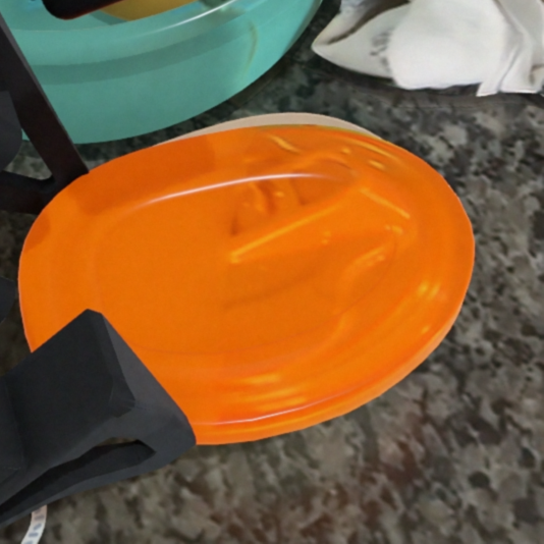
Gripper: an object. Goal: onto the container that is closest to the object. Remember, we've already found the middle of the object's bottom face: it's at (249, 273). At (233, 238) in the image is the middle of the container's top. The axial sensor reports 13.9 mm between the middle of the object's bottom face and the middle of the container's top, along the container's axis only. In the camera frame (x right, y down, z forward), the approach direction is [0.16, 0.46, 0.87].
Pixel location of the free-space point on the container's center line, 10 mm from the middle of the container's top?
(228, 224)
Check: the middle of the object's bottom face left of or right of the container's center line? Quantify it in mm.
right, 2 mm
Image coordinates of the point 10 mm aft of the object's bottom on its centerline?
(248, 253)
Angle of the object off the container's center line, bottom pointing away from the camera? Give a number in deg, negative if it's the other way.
-8
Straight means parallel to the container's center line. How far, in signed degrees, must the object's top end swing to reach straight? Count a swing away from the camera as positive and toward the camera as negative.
-8°
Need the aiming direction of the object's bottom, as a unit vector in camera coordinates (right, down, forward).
[0.05, 0.61, 0.79]
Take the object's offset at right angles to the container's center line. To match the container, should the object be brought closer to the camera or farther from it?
Farther
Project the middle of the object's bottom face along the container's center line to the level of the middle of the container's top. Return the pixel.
(255, 291)
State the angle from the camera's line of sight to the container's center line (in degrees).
28 degrees
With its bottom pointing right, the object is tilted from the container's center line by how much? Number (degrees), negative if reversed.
-9
